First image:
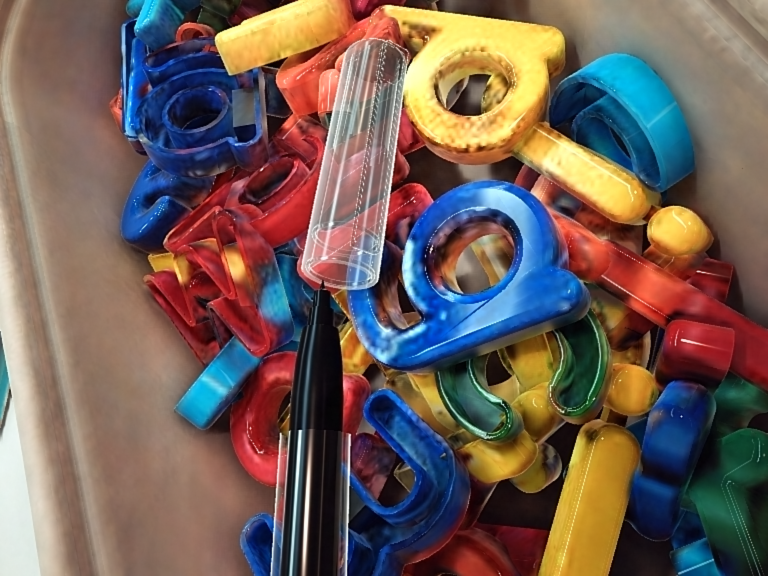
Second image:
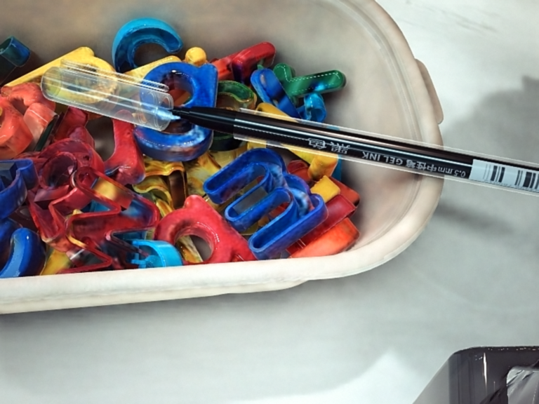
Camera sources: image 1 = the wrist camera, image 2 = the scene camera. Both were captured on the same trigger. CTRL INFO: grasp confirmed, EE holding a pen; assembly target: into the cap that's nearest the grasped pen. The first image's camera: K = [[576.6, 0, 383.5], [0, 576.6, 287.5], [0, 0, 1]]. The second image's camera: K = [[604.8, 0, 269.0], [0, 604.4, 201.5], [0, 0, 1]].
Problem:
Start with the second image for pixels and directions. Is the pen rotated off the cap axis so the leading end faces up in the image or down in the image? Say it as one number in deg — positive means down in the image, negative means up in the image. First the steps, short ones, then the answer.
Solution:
Leading end at [166, 109]
50 mm back along its center line: [351, 144]
If it were straight, that would be at [346, 156]
The difference has a component of 12.9 px up in the image
At about 3.98 px/mm, that's 12.9 / 3.98 = 3.2 mm
Its back end leans asin(3.2 / 50) = 4° that way, so its leading end points down in the image
So: +4
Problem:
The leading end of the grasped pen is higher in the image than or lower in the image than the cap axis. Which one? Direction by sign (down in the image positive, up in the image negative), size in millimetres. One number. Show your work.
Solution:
Leading end at [166, 109], cap at [165, 112]
Gap along the axis ≈ 1.4 mm
Pushed straight in, it lands at [162, 108]
Its miss has a component of 3.1 px up in the image
Scale that way ≈ 3.72 px/mm
Offset = 3.1 / 3.72 = 0.8 mm
So: -0.8
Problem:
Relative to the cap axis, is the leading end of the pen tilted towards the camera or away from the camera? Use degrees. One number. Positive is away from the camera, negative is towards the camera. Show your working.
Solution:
If it were straight, the pen would be seen about 65° from end-on
It's seen about 71° from end-on
Its back end leans 71 - 65 = 6° away from the camera, so its leading end points towards the camera
So: -6
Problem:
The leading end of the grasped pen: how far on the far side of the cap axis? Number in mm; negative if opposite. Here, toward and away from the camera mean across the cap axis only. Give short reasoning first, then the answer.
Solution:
The second image: leading end at [166, 109], cap at [165, 112]
The first image: leading end at [322, 278], cap at [339, 275]
Let g be the gap along the axis, d the offset away from the second image's camera, and s the offset downward in the second image
s ≈ -0.8 mm
In the second image it looks 0.2 mm out along the axis: 0.91 g + 0.42 d = 0.2
In the first image it looks -2.1 mm across the axis (right is positive): 0.95 d - 0.32 s = -2.1
Solving: g = 1.4 mm, d = -2.5 mm
So: -2.5
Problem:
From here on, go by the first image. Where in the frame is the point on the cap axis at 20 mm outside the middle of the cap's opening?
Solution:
[314, 428]
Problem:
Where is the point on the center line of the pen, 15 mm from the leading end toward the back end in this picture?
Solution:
[317, 394]
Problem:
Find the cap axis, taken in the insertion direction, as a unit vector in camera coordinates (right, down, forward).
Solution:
[0.13, -0.93, 0.36]
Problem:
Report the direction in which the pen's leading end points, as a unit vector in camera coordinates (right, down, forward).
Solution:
[0.00, -0.93, 0.37]
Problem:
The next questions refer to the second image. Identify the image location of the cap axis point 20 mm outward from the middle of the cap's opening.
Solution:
[232, 130]
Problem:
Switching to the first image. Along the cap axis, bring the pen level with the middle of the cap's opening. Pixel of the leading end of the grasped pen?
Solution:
[324, 268]
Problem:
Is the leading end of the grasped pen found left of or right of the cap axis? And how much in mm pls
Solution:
2.1 mm left
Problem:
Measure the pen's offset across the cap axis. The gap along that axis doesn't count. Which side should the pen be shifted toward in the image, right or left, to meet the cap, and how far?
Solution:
Right, 2.1 mm
